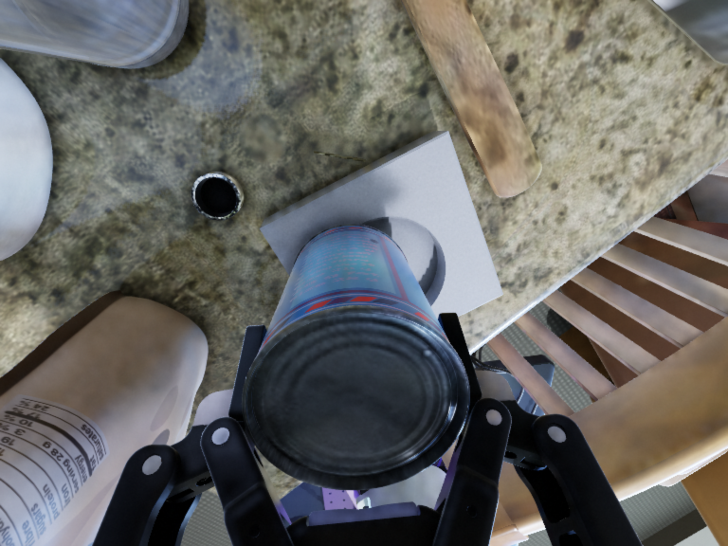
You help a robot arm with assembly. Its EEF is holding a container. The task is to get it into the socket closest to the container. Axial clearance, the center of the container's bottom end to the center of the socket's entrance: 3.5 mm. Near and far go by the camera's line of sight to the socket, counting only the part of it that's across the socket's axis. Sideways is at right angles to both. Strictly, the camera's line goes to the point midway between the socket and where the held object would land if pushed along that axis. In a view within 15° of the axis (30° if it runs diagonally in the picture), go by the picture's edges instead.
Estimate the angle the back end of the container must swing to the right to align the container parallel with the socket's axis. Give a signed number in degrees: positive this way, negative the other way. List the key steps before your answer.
Leading end at (351,281)
50 mm back along its center line: (353,319)
If it were straight, that would be at (362,321)
The difference has a component of 7.5 px to the left
At about 2.0 px/mm, that's 7.5 / 2.0 = 3.8 mm
Its back end leans asin(3.8 / 50) = 4° that way, so its leading end points to the right
Answer: 4
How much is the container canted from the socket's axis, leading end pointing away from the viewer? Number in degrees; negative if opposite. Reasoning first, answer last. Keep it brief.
If it were straight, the container would be seen about 24° from end-on
It's seen about 22° from end-on
Its back end leans 24 - 22 = 2° toward the viewer, so its leading end points away from the viewer
Answer: 2
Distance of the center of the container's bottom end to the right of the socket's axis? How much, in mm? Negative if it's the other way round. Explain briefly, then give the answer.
Leading end at (351,281), socket at (387,276)
Gap along the axis ≈ 3.5 mm
Pushed straight in, it lands at (350,279)
Its miss has a component of 34.7 px to the left
Scale that way ≈ 1.54 px/mm
Offset = 34.7 / 1.54 = 22.5 mm
Answer: -22.5
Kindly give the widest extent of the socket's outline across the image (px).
122
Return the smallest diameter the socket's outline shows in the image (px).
110
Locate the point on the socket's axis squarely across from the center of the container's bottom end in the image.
(388,278)
